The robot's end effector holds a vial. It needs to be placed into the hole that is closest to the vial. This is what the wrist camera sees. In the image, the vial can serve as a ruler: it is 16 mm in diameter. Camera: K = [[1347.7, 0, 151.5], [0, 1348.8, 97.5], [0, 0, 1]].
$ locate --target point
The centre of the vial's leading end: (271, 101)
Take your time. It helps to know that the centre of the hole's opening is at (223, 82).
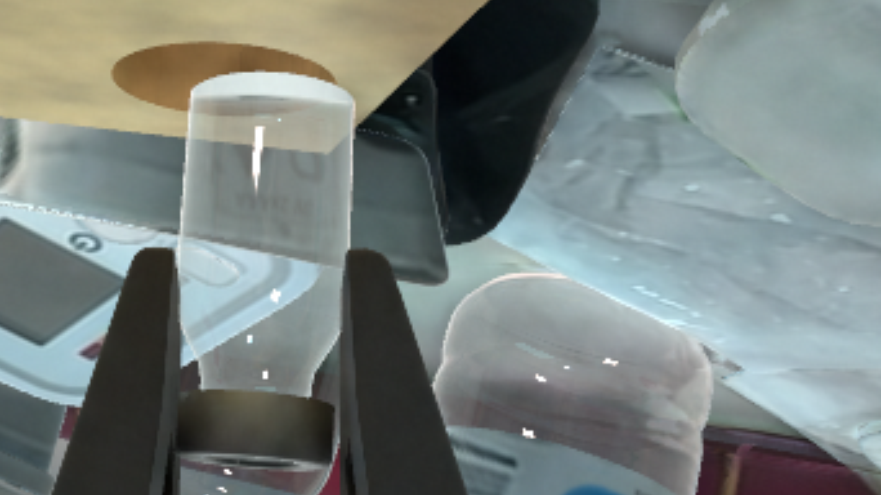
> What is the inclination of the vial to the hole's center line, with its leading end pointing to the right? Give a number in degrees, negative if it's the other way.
0

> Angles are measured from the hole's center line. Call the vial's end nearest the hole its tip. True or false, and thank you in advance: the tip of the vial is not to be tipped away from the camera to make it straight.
True

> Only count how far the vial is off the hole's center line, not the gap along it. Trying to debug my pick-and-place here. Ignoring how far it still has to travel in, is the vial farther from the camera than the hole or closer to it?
Farther

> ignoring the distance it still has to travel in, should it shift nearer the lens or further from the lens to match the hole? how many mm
nearer the lens, 3.5 mm

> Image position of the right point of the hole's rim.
(336, 88)

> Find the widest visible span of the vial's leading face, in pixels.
164

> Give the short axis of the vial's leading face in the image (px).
56

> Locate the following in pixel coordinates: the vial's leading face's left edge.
(190, 96)

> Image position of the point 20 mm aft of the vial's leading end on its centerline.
(260, 303)

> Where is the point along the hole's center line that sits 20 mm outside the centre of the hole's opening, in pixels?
(210, 289)

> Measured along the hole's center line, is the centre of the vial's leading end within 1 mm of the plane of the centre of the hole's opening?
yes

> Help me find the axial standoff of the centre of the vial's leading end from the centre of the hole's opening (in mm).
0.5

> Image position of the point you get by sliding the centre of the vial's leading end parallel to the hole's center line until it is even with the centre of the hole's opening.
(272, 96)

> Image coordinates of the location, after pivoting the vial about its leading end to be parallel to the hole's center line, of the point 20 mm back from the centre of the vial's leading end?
(262, 304)
